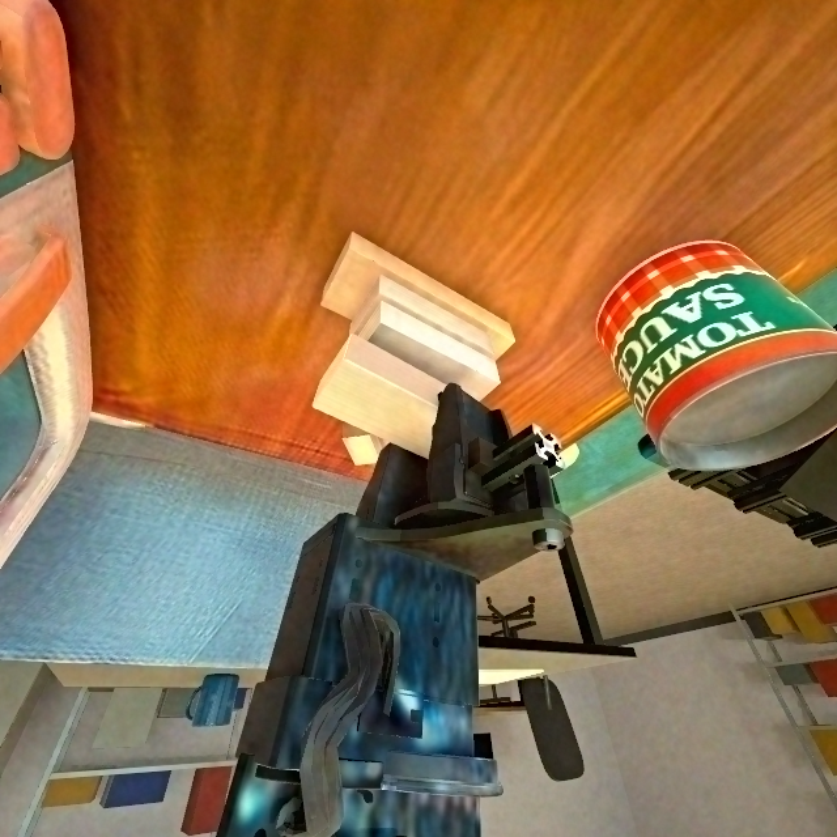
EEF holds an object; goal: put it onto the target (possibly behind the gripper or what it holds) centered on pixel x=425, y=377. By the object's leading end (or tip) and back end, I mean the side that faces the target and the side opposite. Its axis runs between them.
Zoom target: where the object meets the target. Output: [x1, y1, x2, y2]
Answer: [240, 120, 580, 460]
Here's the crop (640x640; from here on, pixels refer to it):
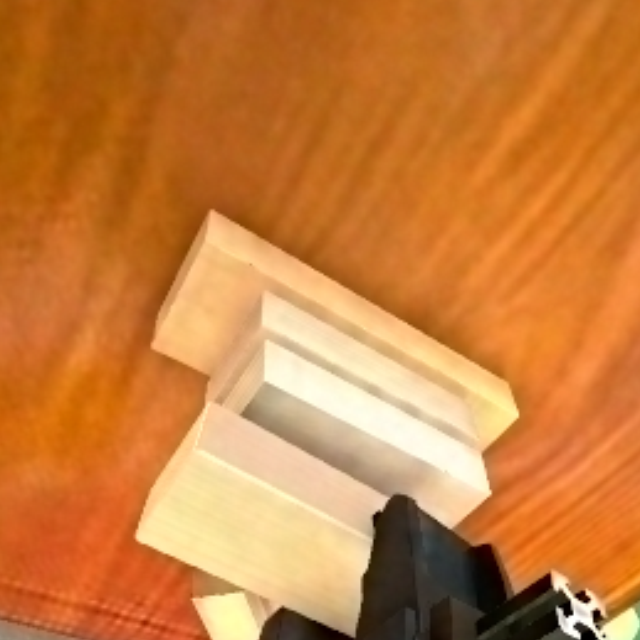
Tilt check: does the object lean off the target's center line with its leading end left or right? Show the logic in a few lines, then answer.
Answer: Leading end at (306, 513)
10 mm back along its center line: (302, 546)
If it were straight, that would be at (307, 547)
The difference has a component of 5.4 px left
At about 4.81 px/mm, that's 5.4 / 4.81 = 1.1 mm
Its back end leans asin(1.1 / 10) = 6° that way, so its leading end points right
So: right
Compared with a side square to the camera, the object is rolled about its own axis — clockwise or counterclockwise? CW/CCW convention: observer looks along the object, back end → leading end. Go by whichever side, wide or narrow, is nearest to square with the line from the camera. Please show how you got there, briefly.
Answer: Across its leading end, its midline runs from (178, 447) to (417, 569)
Square to the camera, that would run from (165, 493) to (444, 532)
So it's rolled about 26° clockwise
So: clockwise
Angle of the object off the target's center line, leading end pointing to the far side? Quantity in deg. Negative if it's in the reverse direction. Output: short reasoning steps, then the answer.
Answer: If it were straight, the object would be seen about 46° from end-on
It's seen about 45° from end-on
Its back end leans 46 - 45 = 1° to the near side, so its leading end points to the far side
So: 1
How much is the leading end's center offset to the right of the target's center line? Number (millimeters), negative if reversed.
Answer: -9.9
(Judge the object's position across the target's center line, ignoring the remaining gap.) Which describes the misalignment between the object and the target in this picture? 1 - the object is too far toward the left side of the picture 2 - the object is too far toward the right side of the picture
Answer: 1
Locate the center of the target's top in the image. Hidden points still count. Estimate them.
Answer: (349, 484)
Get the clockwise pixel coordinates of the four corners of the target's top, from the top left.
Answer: (264, 378), (493, 494), (414, 564), (197, 474)
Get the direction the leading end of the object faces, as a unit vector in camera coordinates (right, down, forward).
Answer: [0.07, -0.75, 0.66]
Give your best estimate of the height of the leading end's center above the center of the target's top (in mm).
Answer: 9.8
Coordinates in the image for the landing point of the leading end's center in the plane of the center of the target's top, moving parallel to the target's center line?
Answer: (305, 481)
